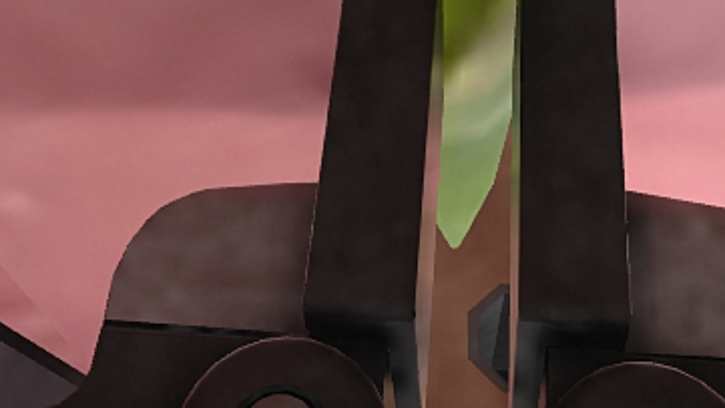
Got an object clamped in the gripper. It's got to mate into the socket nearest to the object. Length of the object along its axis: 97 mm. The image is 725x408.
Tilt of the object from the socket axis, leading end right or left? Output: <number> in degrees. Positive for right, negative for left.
+1

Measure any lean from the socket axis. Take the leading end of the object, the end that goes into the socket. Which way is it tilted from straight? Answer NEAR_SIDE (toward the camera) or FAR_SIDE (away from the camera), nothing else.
NEAR_SIDE

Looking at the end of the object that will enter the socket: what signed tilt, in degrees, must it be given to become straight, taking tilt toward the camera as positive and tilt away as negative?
-2°

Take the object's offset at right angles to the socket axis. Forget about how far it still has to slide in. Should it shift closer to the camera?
No

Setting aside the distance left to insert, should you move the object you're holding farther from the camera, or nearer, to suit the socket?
Farther
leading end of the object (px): (454, 244)
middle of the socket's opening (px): (521, 337)
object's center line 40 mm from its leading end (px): (463, 33)
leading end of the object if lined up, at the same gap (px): (546, 224)
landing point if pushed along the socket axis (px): (443, 356)
